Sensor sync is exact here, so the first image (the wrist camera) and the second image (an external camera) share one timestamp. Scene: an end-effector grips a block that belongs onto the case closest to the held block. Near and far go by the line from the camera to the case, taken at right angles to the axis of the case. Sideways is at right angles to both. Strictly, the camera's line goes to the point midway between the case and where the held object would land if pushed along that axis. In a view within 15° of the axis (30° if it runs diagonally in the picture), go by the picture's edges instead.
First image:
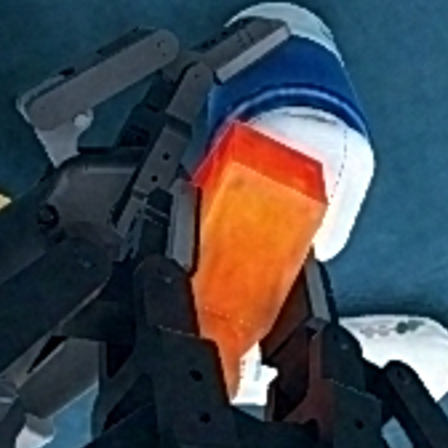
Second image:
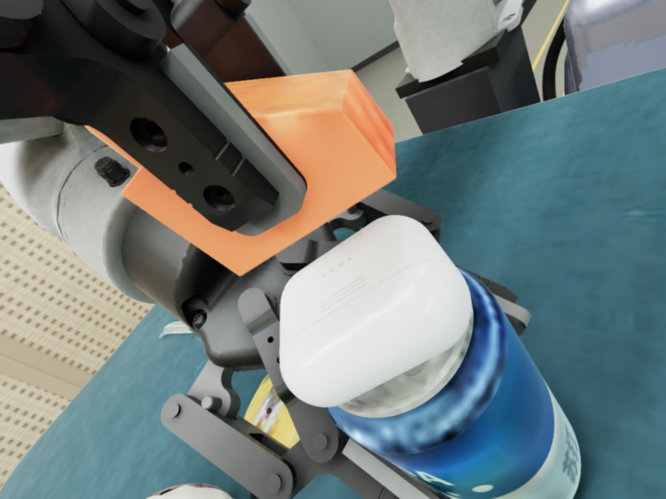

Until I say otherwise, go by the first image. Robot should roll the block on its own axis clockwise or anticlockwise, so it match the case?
anticlockwise
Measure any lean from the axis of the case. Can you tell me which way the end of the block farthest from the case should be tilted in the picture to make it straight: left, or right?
Right
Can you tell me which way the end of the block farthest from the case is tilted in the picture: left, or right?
Left
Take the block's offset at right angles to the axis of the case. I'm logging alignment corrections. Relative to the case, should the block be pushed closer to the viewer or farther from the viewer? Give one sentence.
It should be pushed farther from the viewer.
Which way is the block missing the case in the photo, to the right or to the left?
It's missing it to the left.
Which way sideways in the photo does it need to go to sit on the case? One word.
right
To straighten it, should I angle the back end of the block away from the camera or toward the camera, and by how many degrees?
Toward the camera, 5 degrees
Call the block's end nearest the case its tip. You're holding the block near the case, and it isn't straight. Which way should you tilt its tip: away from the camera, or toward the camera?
away
